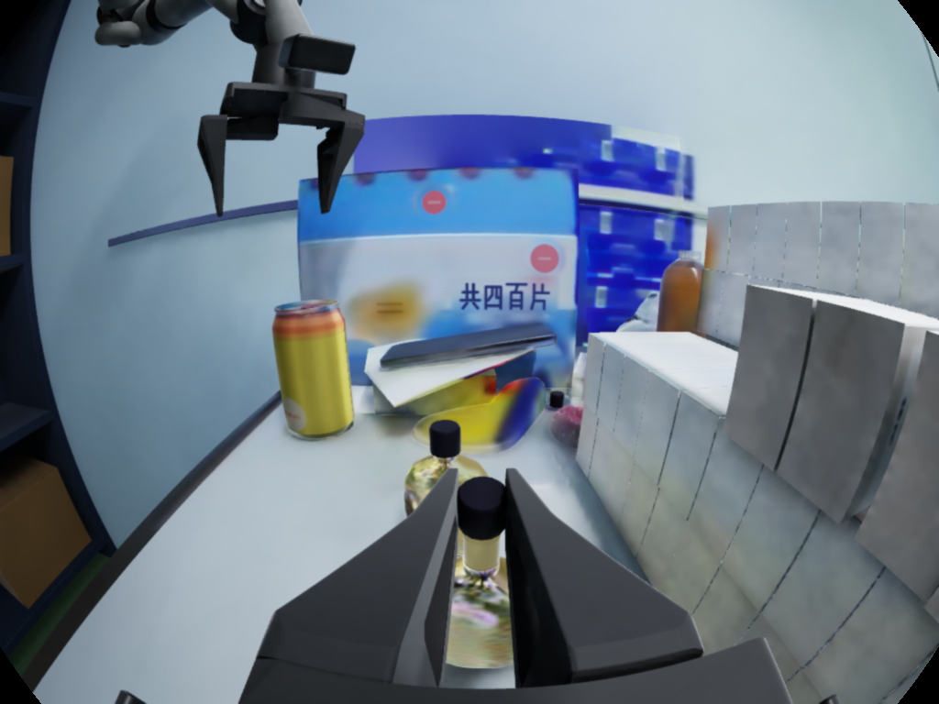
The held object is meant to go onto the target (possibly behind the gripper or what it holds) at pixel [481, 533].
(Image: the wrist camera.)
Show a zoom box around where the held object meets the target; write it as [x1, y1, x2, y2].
[450, 450, 550, 550]
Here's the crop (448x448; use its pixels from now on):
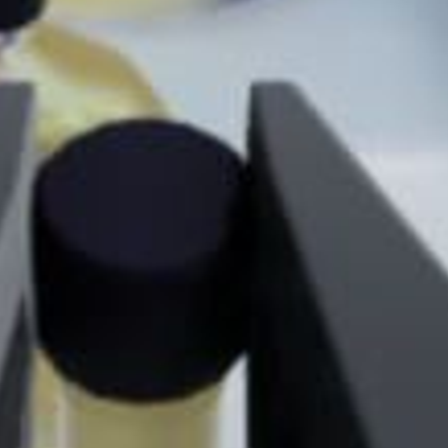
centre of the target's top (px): [142, 372]
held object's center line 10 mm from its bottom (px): [144, 230]
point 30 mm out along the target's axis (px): [147, 7]
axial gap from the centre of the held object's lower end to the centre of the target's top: 3.2 mm
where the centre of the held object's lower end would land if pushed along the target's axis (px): [142, 355]
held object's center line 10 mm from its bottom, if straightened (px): [145, 209]
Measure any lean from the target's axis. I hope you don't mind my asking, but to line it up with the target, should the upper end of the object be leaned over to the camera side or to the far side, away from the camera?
Far side
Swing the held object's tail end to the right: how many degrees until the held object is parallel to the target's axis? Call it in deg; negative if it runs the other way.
0
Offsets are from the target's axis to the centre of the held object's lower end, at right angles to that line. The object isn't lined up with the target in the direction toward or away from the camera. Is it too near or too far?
Too far
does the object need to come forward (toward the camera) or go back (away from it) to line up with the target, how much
forward, 1.9 mm
